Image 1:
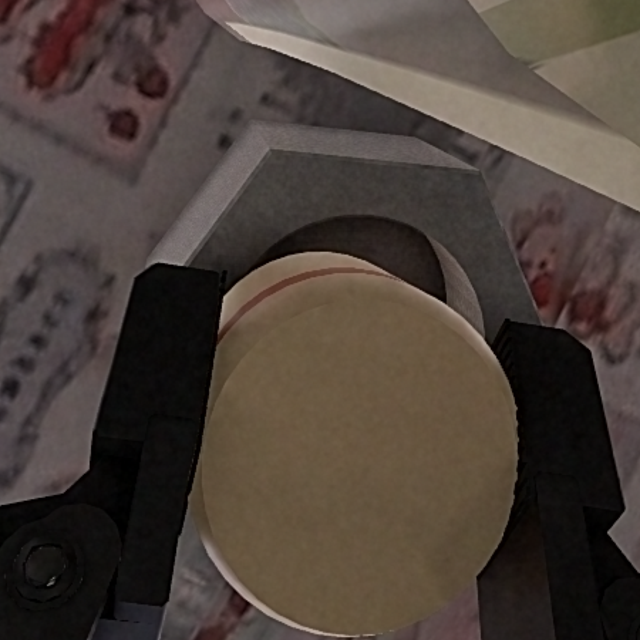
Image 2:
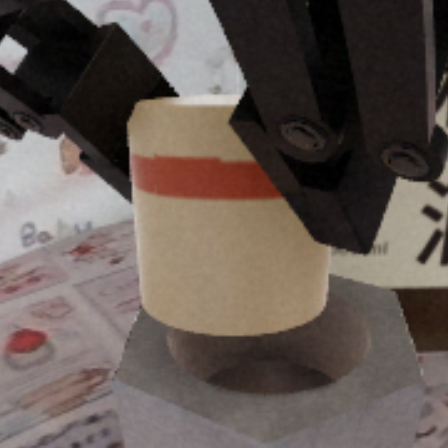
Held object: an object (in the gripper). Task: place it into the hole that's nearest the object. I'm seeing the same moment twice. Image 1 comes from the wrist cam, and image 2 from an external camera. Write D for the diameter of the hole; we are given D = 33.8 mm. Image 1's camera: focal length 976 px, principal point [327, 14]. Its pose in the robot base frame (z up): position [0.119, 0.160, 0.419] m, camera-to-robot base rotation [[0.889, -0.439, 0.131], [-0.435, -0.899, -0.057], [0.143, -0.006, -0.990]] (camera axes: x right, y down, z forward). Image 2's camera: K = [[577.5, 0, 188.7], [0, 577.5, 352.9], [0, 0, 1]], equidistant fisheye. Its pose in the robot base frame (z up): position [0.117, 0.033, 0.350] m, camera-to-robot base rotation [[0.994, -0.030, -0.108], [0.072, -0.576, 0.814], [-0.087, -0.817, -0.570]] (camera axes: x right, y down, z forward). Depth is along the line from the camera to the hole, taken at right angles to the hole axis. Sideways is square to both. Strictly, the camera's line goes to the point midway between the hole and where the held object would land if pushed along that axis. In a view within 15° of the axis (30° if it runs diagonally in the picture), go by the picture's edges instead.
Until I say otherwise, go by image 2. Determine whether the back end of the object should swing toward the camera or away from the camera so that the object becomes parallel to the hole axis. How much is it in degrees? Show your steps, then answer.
If it were straight, the object would be seen about 61° from end-on
It's seen about 68° from end-on
Its back end leans 68 - 61 = 7° away from the camera, so its leading end points toward the camera
Answer: toward, 7°

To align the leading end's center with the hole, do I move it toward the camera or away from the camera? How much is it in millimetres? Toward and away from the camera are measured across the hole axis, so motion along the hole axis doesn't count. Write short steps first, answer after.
Image 2: leading end at [233, 294], hole at [269, 329]
Image 1: leading end at [318, 380], hole at [355, 348]
Let g be the gap along the axis, d the offset away from image 2's camera, and s the offset to the right in image 2
s ≈ -5.6 mm
In image 2 it looks 5.8 mm out along the axis: 0.84 g + 0.54 d + 0.02 s = 5.8
In image 1 it looks 1.1 mm out along the axis: 0.36 g - 0.93 d + 0.02 s = 1.1
Solving: g = 6.3 mm, d = 1.1 mm
Answer: toward, 1.1 mm

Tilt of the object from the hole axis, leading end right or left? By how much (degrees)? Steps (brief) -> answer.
Leading end at [233, 294]
30 mm back along its center line: [231, 106]
If it were straight, that would be at [222, 110]
The difference has a component of 9.0 px right
At about 7.0 px/mm, that's 9.0 / 7.0 = 1.3 mm
Its back end leans asin(1.3 / 30) = 2° that way, so its leading end points left
Answer: left, 2°
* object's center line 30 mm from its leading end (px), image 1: [358, 460]
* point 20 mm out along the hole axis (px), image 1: [387, 411]
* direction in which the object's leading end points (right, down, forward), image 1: [-0.13, 0.13, 0.98]
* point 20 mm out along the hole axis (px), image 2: [266, 216]
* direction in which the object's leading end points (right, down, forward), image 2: [0.03, 0.88, 0.47]
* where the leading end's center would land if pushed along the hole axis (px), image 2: [235, 327]
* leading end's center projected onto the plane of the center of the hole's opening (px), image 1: [311, 362]
